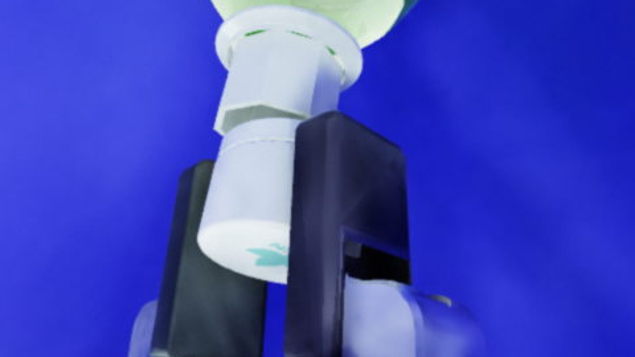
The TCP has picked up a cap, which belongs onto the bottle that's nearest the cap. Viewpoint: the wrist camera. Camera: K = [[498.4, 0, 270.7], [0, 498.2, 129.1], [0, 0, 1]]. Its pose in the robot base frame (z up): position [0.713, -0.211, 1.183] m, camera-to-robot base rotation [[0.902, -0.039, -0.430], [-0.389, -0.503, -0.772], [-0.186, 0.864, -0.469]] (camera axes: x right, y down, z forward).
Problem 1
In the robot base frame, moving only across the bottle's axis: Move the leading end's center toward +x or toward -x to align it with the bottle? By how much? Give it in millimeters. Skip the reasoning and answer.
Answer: 4 mm -x

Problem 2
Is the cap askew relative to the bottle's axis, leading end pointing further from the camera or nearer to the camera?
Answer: further

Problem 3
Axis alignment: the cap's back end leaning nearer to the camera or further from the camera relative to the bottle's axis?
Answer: nearer

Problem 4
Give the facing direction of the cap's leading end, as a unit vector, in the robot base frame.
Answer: [-0.05, -0.07, -1.00]
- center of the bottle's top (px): (271, 133)
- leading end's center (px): (294, 159)
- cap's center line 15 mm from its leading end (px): (283, 229)
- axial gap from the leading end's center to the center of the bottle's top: 4 mm
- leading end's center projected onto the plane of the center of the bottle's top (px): (297, 141)
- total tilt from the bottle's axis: 5°
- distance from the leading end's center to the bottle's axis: 6 mm
